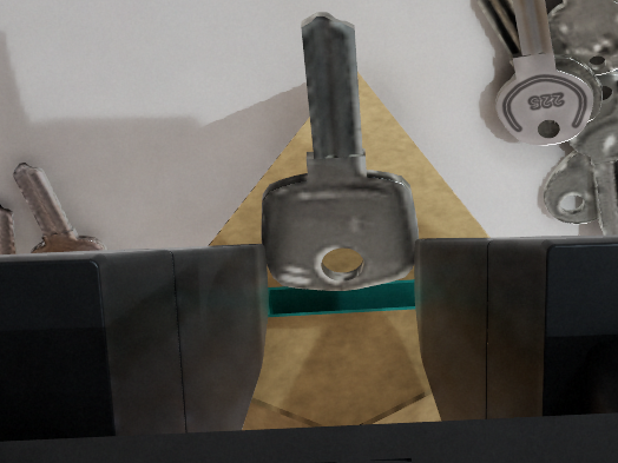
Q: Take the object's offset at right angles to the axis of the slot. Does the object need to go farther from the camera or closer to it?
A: Farther from the camera, by 14 mm.
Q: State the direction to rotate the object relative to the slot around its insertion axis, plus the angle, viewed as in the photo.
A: clockwise, 1.9°
